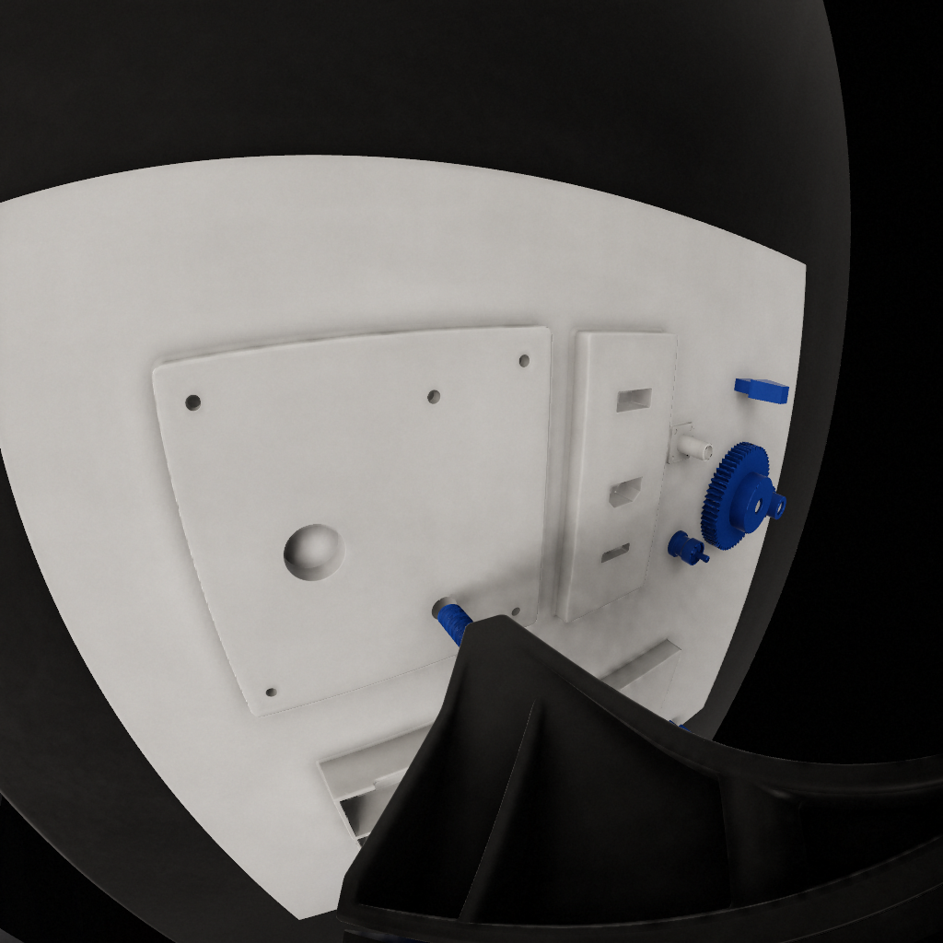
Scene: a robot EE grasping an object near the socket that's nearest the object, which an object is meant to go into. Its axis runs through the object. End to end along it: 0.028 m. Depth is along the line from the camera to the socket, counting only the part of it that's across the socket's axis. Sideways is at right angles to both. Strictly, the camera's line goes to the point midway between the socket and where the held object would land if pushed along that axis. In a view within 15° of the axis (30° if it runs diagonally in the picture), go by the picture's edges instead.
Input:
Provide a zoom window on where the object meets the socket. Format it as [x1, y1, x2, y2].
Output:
[380, 560, 480, 660]
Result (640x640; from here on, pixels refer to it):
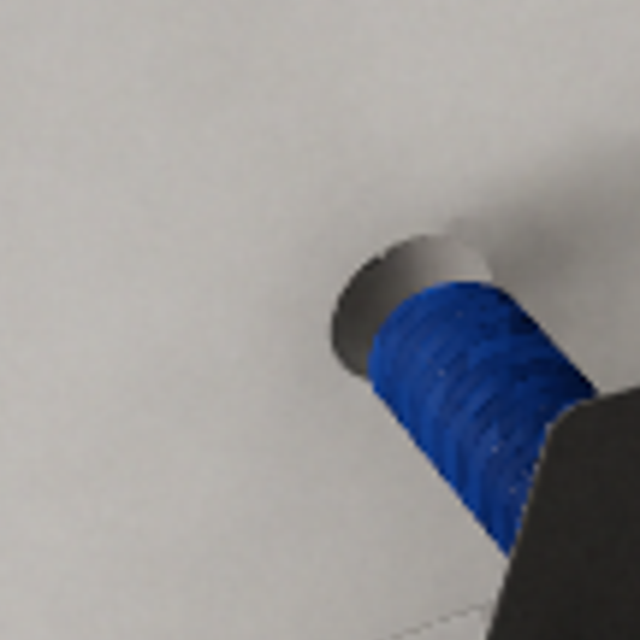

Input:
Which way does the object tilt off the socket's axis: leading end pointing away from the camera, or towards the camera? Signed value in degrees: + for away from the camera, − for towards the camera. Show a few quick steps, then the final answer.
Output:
Leading end at (446, 347)
10 mm back along its center line: (534, 451)
If it were straight, that would be at (547, 464)
The difference has a component of 17.7 px towards the camera
At about 14.57 px/mm, that's 17.7 / 14.57 = 1.2 mm
Its tail end leans asin(1.2 / 10) = 7° that way, so its leading end points away from the camera
So: 7

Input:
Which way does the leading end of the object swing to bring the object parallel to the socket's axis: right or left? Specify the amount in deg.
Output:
0°

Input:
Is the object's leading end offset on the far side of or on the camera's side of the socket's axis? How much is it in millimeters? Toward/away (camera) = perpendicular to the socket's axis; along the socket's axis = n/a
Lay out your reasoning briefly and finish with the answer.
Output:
Leading end at (446, 347), socket at (412, 311)
Gap along the axis ≈ 8.8 mm
Pushed straight in, it lands at (364, 252)
Its miss has a component of 75.4 px towards the camera
Scale that way ≈ 14.19 px/mm
Offset = 75.4 / 14.19 = 5.3 mm
So: 5.3 mm to the camera's side

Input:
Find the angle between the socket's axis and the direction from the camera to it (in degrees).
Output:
44

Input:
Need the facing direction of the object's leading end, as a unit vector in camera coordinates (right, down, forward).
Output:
[-0.43, -0.22, 0.87]
